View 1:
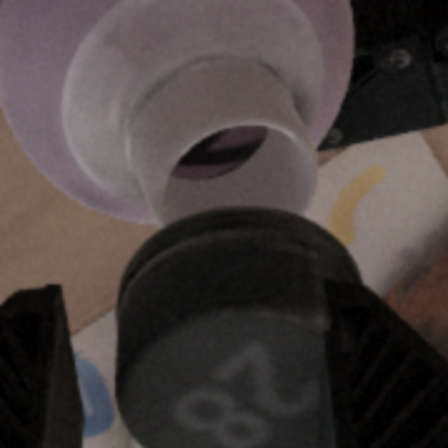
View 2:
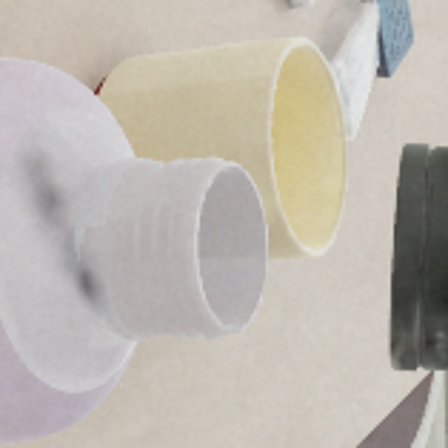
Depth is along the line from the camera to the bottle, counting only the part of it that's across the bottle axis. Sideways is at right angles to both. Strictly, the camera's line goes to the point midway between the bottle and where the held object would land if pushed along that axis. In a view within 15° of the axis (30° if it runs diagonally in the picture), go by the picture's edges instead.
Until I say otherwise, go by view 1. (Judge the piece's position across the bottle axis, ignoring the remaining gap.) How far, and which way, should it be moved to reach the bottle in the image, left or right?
5.6 mm right

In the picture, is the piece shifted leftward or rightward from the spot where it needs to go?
It's shifted leftward.

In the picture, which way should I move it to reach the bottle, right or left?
right

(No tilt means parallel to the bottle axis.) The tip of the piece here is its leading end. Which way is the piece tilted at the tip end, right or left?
Right

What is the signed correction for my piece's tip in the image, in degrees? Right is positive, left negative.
-13°

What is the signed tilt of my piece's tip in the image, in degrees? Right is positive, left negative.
13°
